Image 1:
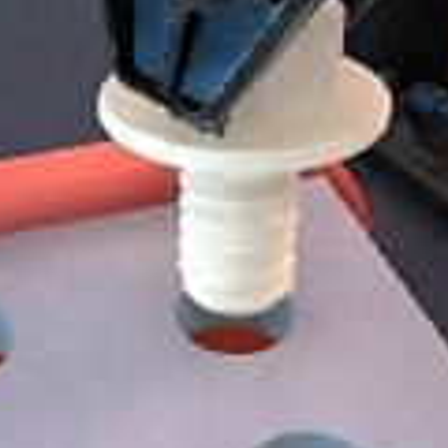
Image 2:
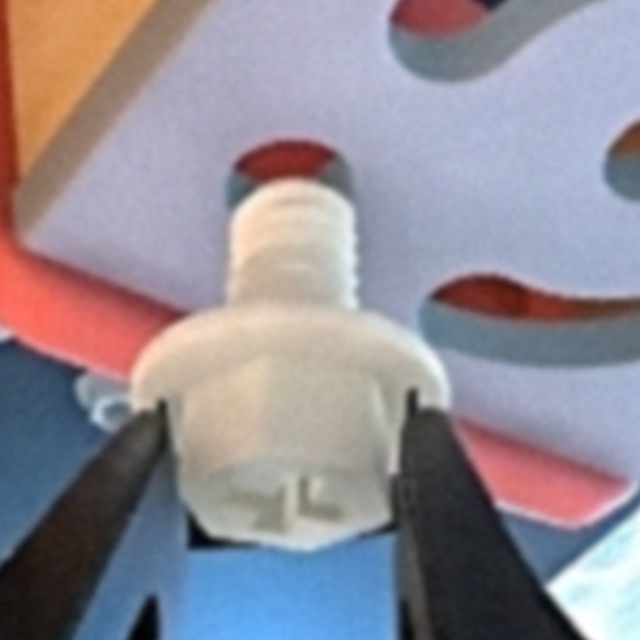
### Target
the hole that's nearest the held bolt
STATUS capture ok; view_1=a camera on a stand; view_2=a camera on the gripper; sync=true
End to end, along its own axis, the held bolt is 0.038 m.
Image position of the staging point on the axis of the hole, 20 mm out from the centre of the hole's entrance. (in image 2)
x=307, y=317
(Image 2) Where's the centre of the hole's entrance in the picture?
x=289, y=188
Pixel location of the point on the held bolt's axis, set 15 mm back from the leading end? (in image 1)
x=239, y=188
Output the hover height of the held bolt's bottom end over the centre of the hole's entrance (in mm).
4.0
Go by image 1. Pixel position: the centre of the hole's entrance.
x=234, y=312
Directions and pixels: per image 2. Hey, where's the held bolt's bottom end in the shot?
x=297, y=208
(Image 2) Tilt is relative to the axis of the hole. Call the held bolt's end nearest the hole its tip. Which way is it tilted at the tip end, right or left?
right
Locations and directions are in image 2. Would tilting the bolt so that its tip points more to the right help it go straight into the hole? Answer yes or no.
no
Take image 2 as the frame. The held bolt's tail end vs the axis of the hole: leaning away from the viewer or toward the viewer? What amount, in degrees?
3° away
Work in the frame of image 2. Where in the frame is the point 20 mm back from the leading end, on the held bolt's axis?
x=294, y=351
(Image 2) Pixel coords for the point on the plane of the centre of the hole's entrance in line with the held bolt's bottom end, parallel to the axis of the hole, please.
x=293, y=185
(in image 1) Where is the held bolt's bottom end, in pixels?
x=235, y=293
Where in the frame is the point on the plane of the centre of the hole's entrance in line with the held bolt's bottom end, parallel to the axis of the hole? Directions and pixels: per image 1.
x=234, y=316
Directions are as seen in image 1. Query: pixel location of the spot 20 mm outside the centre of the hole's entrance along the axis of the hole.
x=237, y=187
